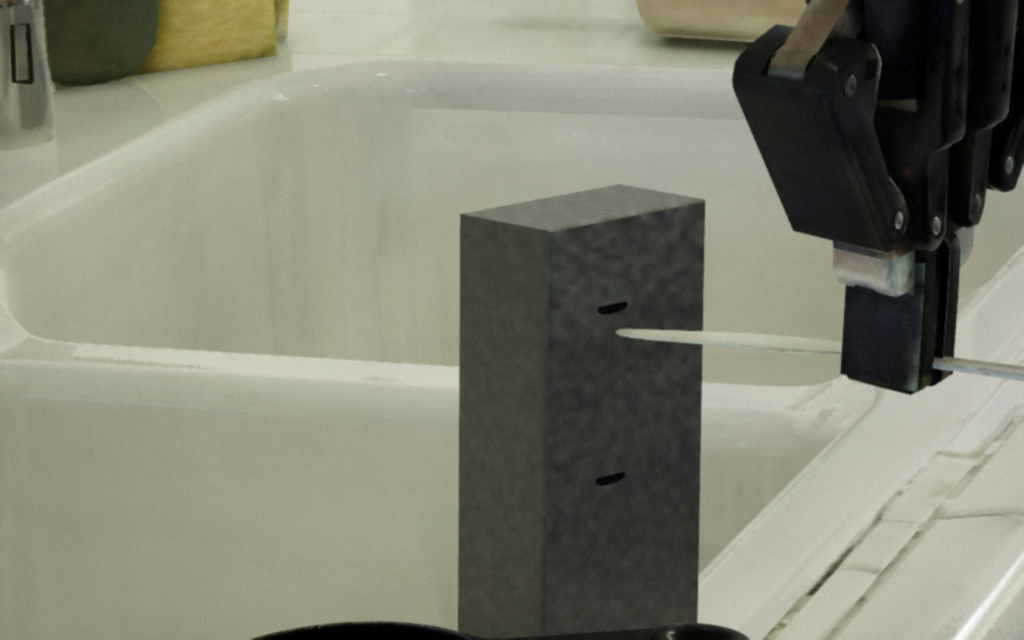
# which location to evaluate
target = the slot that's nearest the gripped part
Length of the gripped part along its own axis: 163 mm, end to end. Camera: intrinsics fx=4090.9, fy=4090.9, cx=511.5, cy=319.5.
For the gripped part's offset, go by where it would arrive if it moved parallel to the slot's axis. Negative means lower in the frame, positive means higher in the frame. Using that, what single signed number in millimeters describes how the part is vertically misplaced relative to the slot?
-5.4 mm
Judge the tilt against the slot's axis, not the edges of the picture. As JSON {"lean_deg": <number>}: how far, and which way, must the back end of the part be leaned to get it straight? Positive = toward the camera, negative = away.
{"lean_deg": 10}
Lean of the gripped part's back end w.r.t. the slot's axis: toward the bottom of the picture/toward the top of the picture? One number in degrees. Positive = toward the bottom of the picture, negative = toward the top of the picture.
-4
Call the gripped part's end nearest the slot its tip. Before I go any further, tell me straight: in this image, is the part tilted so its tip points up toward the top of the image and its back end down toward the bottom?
No
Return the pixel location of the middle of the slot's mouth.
(612, 308)
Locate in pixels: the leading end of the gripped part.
(616, 331)
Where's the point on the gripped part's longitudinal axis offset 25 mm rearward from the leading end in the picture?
(701, 341)
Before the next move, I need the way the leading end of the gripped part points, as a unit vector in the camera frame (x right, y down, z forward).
[-0.84, -0.11, 0.53]
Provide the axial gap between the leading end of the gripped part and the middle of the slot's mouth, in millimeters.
2.9
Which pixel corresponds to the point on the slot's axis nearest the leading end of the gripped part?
(620, 310)
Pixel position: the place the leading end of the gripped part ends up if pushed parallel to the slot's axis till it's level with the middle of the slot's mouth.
(608, 329)
